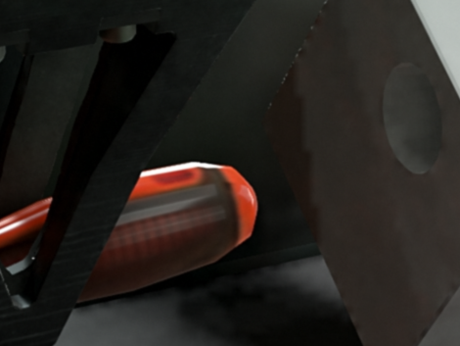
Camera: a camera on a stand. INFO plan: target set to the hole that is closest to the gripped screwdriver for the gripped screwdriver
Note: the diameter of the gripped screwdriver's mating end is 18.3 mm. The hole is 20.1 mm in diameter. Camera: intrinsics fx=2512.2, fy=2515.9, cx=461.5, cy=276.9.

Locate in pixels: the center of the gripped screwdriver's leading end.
[249, 199]

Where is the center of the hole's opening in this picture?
[411, 118]

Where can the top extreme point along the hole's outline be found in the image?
[402, 62]

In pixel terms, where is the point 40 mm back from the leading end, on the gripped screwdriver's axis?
[37, 256]

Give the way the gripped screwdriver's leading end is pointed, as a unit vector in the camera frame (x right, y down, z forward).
[0.85, -0.25, 0.46]

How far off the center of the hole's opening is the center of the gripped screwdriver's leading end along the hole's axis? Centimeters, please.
3.3 cm

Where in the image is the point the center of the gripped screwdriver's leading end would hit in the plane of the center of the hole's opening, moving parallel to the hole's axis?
[411, 171]

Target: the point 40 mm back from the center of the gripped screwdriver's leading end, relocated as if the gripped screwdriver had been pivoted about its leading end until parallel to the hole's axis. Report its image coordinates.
[37, 235]

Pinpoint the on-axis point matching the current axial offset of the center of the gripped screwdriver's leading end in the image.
[248, 144]

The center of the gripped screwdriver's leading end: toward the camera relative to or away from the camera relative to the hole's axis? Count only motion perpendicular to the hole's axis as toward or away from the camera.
Away

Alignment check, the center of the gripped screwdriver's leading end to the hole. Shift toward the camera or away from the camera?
Toward

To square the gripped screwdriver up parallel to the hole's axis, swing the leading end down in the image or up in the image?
Down

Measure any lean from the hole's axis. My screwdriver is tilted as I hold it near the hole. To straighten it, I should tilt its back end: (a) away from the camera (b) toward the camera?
b

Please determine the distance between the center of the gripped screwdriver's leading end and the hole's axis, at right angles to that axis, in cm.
1.0 cm
